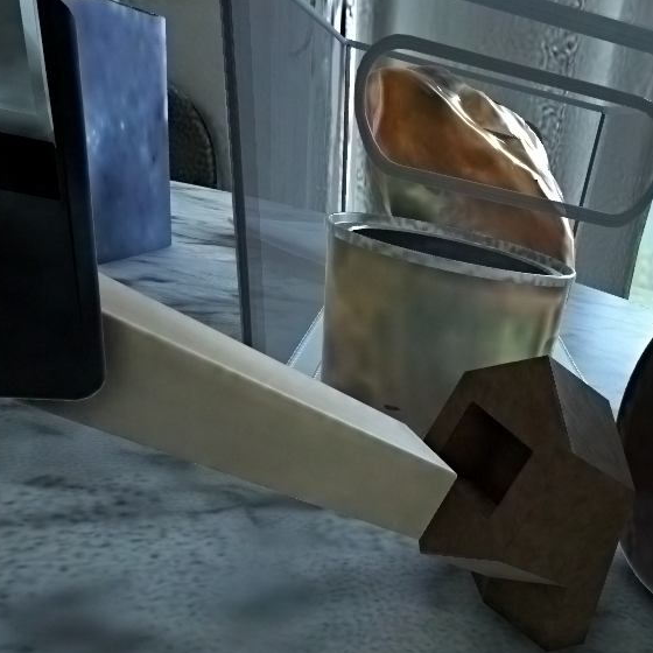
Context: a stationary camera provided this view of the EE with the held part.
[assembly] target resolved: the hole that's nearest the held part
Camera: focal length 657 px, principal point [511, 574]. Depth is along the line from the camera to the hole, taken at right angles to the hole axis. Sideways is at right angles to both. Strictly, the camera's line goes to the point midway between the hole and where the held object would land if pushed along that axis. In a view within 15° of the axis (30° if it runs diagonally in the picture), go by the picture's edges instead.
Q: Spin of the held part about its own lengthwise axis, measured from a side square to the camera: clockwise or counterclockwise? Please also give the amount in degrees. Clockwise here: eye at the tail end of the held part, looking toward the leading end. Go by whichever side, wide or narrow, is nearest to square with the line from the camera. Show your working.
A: Across its leading end, its midline runs from [394, 510] to [430, 447]
Square to the camera, that would run from [398, 514] to [426, 445]
So it's rolled about 14° clockwise
=> Clockwise, 14°
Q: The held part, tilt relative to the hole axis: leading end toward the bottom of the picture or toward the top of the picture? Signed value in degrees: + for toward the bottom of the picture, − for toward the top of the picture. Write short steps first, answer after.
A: Leading end at [412, 479]
50 mm back along its center line: [138, 363]
If it were straight, that would be at [140, 360]
The difference has a component of 3.8 px toward the bottom of the picture
At about 7.02 px/mm, that's 3.8 / 7.02 = 0.5 mm
Its tail end leans asin(0.5 / 50) = 1° that way, so its leading end points toward the top of the picture
=> -1
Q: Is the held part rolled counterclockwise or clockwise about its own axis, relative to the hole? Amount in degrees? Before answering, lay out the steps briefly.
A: Across its leading end, its midline runs from [394, 510] to [430, 447]
Matched to the hole, that would run from [393, 510] to [431, 448]
So it's rolled about 1° counterclockwise
=> Counterclockwise, 1°
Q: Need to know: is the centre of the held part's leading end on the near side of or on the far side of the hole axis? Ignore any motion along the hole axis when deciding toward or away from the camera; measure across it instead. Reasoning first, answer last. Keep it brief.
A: Leading end at [412, 479], hole at [479, 457]
Gap along the axis ≈ 16.3 mm
Pushed straight in, it lands at [471, 505]
Its miss has a component of 13.0 px to the near side
Scale that way ≈ 2.93 px/mm
Offset = 13.0 / 2.93 = 4.4 mm
=> Near side
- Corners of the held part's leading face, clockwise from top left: [405, 423], [459, 475], [419, 541], [371, 483]
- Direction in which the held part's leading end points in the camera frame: [0.68, 0.23, 0.70]
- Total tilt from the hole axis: 1°
